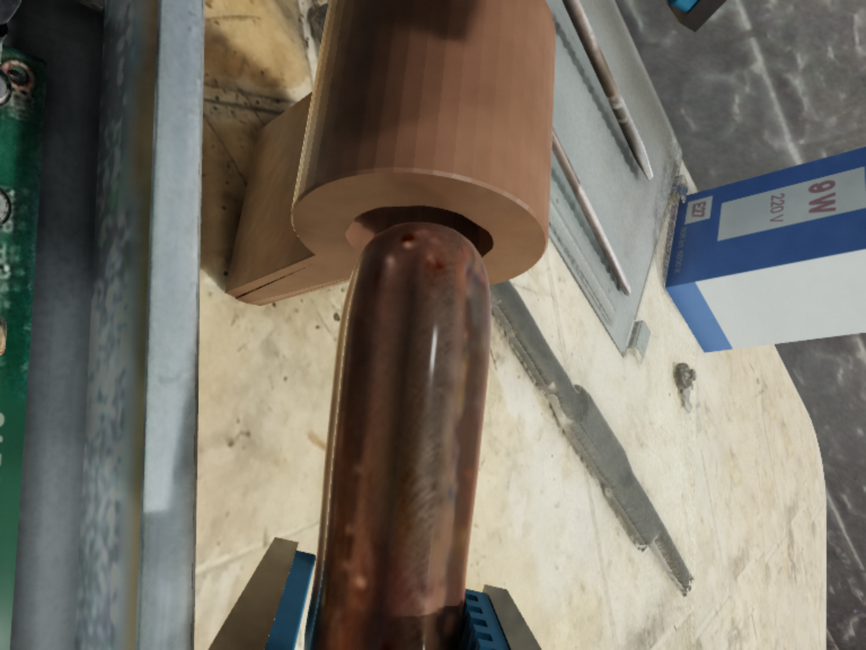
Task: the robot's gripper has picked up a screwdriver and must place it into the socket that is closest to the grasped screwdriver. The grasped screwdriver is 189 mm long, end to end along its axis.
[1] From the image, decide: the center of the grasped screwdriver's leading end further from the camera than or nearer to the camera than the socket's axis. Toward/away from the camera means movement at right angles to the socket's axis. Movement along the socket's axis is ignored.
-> nearer
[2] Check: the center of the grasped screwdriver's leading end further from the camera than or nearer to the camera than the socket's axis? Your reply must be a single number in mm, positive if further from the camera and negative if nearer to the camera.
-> -15.5
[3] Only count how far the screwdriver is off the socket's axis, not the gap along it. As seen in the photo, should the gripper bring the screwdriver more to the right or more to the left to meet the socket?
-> It should bring it more to the left.
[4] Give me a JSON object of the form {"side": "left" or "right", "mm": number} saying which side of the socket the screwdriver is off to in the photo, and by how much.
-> {"side": "right", "mm": 0.9}
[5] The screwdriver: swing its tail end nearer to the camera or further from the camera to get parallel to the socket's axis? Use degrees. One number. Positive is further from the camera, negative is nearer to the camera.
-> -1
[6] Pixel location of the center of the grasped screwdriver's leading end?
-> x=425, y=233
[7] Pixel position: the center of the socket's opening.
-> x=419, y=240
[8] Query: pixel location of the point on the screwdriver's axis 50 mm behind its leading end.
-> x=394, y=531
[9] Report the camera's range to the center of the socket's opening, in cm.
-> 13.9 cm
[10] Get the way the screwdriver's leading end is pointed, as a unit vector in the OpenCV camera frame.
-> [0.09, -0.94, 0.32]
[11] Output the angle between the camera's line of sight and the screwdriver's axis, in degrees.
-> 64°
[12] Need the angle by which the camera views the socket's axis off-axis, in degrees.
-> 64°
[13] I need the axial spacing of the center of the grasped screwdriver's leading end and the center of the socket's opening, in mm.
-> 6.0 mm
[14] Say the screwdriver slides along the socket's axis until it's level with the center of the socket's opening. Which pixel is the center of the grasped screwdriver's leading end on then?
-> x=428, y=202
